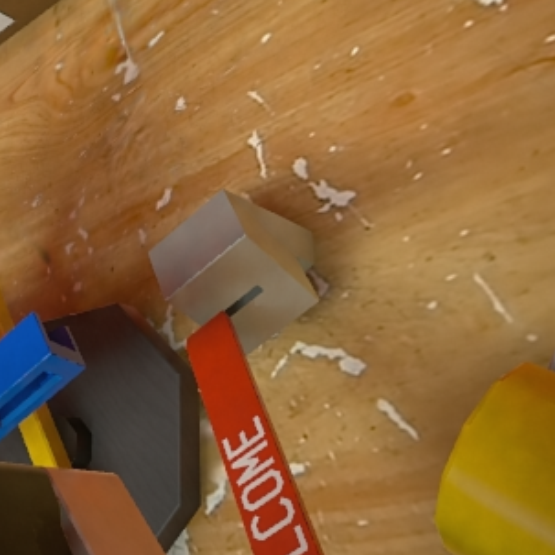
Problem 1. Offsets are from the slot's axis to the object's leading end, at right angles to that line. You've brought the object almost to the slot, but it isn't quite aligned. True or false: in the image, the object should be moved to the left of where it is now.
False
